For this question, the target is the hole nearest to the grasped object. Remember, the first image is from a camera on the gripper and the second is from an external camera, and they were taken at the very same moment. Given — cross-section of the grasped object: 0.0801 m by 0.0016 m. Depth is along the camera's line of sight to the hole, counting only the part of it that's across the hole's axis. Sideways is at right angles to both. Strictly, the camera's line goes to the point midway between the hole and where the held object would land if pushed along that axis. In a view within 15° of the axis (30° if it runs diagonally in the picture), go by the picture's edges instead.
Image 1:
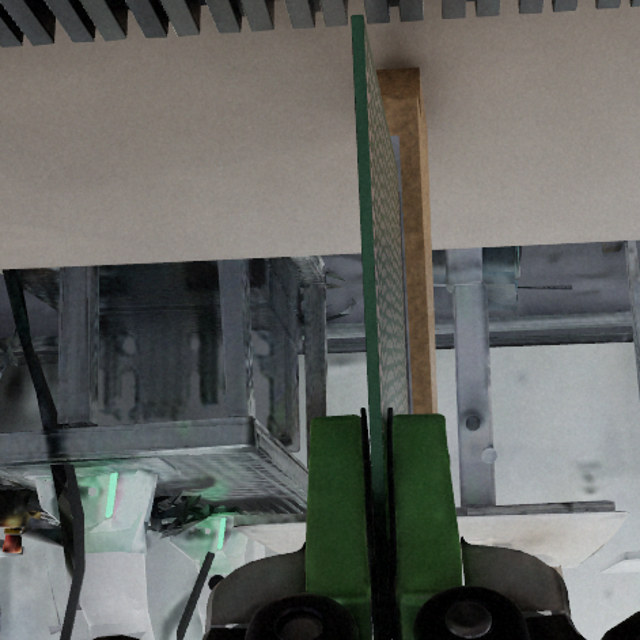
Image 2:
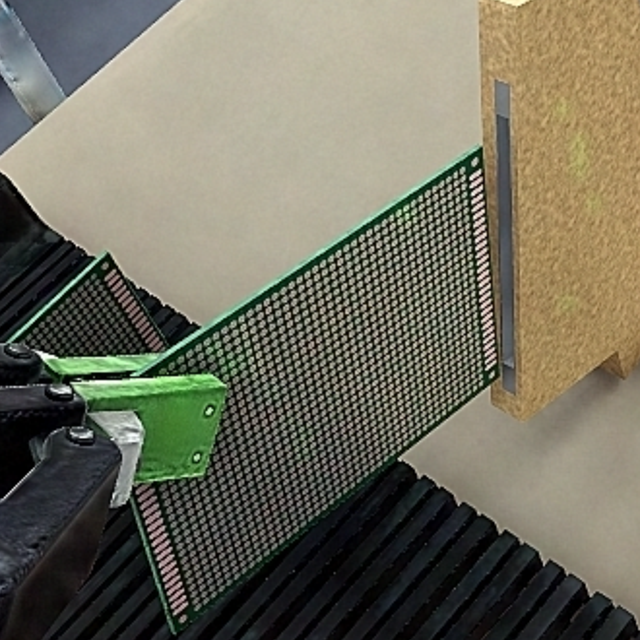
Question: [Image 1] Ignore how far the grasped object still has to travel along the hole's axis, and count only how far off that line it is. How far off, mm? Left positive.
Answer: -0.8 mm

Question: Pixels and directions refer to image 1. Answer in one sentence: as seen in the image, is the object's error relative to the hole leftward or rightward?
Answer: Its error is rightward.

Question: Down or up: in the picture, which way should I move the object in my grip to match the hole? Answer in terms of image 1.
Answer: down

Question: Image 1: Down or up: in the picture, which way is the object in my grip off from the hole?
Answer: up

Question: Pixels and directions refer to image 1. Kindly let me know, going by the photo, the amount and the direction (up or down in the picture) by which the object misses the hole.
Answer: Up, 3.8 mm

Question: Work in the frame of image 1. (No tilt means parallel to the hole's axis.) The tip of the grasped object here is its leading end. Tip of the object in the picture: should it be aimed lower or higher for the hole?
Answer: higher

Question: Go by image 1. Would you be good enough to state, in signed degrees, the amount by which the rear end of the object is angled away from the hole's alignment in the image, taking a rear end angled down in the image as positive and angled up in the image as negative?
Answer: -3°

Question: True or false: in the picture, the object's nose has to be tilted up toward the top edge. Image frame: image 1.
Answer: True
